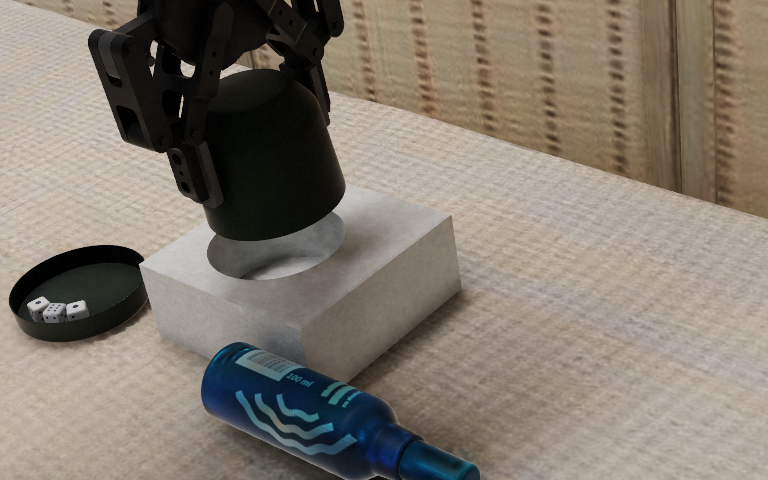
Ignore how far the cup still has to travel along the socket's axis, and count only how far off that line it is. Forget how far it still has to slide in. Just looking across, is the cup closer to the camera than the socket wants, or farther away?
closer

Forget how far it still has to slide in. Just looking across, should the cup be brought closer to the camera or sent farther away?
farther away

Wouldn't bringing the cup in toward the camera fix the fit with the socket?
No

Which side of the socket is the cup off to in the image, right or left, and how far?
Right, 4.7 mm

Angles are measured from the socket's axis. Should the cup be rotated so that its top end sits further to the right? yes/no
yes

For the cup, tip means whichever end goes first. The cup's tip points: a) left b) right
b
